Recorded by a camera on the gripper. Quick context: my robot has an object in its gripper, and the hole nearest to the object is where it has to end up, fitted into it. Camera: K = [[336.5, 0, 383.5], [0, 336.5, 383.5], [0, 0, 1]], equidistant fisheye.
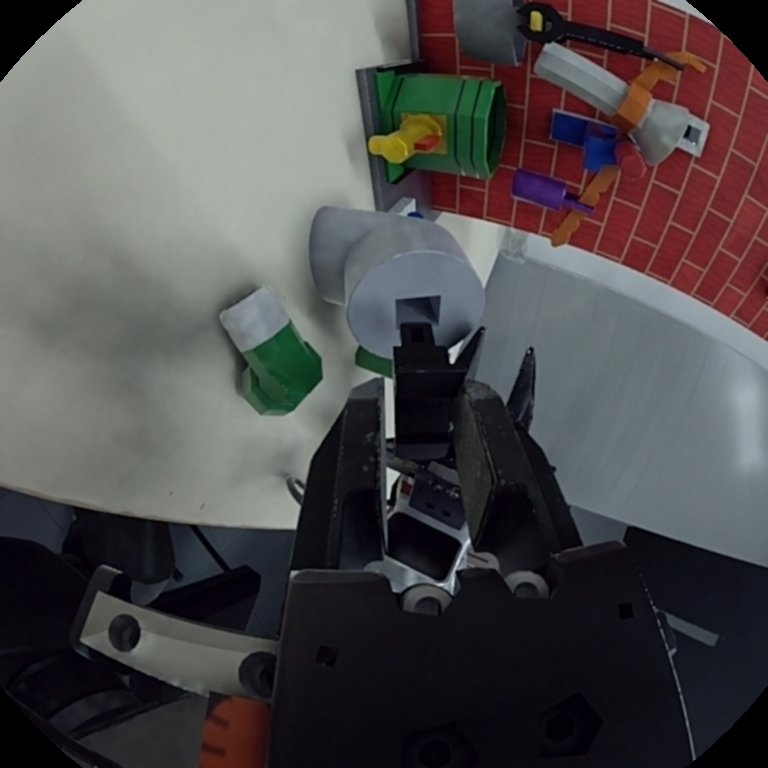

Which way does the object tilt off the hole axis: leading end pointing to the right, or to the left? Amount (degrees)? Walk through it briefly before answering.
Leading end at (414, 329)
30 mm back along its center line: (421, 388)
If it were straight, that would be at (430, 391)
The difference has a component of 7.7 px to the left
At about 3.09 px/mm, that's 7.7 / 3.09 = 2.5 mm
Its rear end leans asin(2.5 / 30) = 5° that way, so its leading end points to the right
Answer: 5° right

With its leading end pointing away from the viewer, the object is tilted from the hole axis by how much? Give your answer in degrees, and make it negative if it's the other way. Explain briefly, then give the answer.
If it were straight, the object would be seen about 43° from end-on
It's seen about 39° from end-on
Its rear end leans 43 - 39 = 4° toward the viewer, so its leading end points away from the viewer
Answer: 4

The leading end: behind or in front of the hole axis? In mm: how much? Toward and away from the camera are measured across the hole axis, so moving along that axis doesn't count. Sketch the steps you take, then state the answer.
Leading end at (414, 329), hole at (418, 313)
Gap along the axis ≈ 15.0 mm
Pushed straight in, it lands at (408, 305)
Its miss has a component of 9.6 px toward the viewer
Scale that way ≈ 1.81 px/mm
Offset = 9.6 / 1.81 = 5.3 mm
Answer: 5.3 mm in front

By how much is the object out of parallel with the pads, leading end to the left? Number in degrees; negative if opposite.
0

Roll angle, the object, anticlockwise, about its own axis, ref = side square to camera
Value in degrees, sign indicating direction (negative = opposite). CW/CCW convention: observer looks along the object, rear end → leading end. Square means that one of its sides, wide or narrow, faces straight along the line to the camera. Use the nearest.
-8
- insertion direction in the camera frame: [-0.12, -0.77, 0.62]
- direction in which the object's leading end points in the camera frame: [-0.01, -0.74, 0.67]
